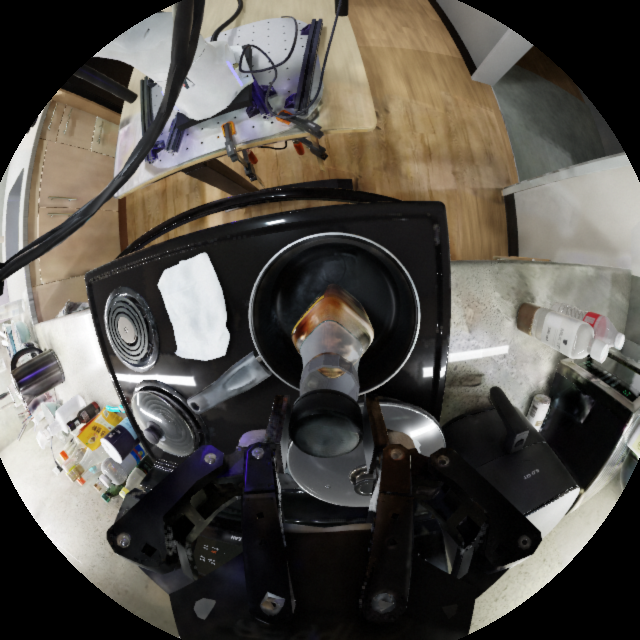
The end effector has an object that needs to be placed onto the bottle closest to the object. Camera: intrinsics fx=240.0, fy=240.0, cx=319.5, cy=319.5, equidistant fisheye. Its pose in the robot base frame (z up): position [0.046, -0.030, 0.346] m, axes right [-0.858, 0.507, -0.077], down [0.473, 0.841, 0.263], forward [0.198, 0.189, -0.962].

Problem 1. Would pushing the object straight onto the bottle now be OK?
Not yet. Swing the object's back end 4° toward the camera, pivoting on its leading end. Move the object 0.0125 m toward the camera. Then guide it straight on.
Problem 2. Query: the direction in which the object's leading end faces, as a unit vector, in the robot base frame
[-0.02, -0.08, -1.00]
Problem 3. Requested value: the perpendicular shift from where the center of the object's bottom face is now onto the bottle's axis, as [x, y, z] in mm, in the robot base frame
[-6.9, -10.4, 0.0]
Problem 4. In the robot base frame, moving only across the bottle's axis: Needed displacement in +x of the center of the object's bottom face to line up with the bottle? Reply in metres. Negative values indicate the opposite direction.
-0.0069
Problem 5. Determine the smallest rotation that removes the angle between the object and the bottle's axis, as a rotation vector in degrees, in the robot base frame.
[5, -1, 0]
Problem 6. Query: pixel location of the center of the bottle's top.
(329,391)
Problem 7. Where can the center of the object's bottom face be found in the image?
(327,413)
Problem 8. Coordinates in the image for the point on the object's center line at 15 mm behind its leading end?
(326,432)
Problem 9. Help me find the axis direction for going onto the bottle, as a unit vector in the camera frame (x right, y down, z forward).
[0.08, -0.26, 0.96]
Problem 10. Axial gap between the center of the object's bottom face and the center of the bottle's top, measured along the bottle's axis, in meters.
0.0047 m
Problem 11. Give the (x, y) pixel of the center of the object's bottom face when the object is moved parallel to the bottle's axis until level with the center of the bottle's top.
(327,409)
